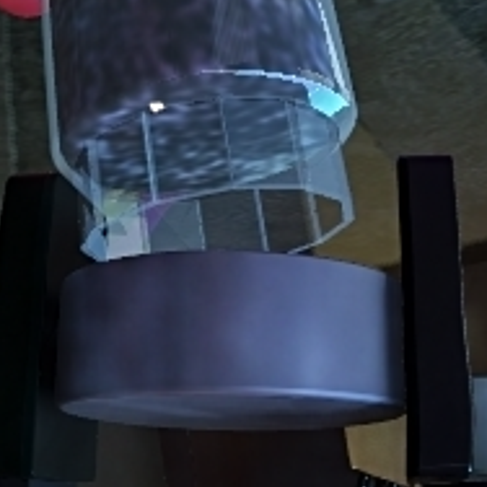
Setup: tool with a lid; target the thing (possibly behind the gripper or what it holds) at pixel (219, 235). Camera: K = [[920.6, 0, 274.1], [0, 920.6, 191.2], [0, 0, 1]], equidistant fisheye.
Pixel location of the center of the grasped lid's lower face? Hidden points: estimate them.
[234, 296]

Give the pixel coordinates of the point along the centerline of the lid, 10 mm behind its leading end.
[233, 375]

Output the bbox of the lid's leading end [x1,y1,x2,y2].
[61, 248, 407, 329]

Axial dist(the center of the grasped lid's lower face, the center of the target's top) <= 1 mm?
no

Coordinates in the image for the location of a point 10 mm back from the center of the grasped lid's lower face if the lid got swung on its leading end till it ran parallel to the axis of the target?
[246, 374]

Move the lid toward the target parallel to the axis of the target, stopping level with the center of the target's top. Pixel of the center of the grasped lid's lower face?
[223, 223]

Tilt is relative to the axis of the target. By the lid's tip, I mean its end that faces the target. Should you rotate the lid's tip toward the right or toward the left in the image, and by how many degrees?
Toward the left, 10°

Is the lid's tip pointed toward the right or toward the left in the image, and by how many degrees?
Toward the right, 10°

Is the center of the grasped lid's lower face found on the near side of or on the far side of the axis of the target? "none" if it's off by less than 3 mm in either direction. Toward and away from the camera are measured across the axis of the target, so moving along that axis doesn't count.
near side

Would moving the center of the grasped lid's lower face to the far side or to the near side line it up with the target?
far side

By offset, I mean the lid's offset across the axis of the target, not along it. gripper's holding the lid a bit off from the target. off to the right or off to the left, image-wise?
to the right

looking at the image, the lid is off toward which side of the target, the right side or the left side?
the right side
